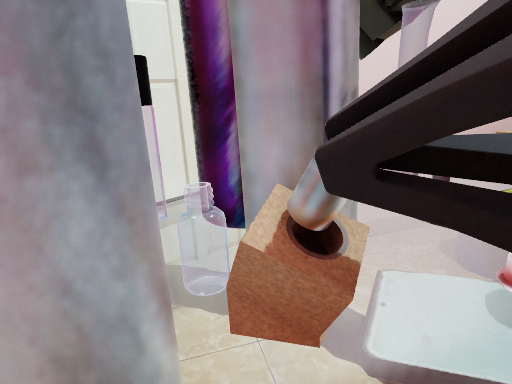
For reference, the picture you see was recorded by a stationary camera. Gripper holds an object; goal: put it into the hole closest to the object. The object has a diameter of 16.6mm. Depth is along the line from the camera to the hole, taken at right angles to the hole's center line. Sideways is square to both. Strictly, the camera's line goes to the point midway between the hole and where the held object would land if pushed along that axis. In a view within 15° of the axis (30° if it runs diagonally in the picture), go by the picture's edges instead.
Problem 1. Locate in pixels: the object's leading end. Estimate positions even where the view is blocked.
[308, 212]

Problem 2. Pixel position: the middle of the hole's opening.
[317, 231]

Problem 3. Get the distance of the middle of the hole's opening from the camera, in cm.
11.5 cm

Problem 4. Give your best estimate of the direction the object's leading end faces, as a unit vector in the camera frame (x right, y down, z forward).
[-0.33, 0.70, 0.63]

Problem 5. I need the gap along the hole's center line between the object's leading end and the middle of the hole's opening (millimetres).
3

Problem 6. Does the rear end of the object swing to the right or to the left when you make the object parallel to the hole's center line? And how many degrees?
5° left

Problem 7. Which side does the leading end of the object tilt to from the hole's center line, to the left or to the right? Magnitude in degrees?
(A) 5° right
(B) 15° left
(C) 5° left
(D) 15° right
C

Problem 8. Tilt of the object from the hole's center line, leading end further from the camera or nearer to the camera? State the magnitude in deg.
6° nearer

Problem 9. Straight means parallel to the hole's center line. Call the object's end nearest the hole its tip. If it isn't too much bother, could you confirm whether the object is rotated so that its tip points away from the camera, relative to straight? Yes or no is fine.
No

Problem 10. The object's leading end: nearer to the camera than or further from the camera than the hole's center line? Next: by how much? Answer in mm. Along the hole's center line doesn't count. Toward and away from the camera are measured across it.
3 mm further

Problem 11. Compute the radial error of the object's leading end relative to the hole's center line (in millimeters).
7
